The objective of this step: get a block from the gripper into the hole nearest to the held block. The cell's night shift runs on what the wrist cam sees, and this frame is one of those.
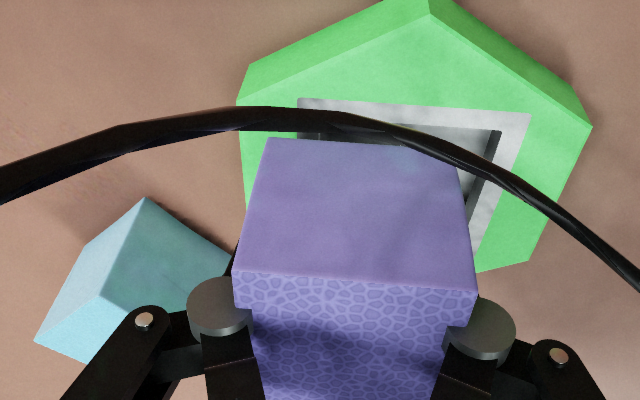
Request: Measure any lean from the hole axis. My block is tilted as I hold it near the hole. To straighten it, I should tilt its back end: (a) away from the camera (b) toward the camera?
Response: a
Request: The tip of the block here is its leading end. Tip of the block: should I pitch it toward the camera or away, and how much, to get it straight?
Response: Toward, 4°
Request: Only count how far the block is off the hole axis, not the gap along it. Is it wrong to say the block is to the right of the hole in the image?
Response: Yes
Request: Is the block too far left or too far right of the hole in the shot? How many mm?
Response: Left, 17.3 mm
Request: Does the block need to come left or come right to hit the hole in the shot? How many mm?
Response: Right, 17.3 mm
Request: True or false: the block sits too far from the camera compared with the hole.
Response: False
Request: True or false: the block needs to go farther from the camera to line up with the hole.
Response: True
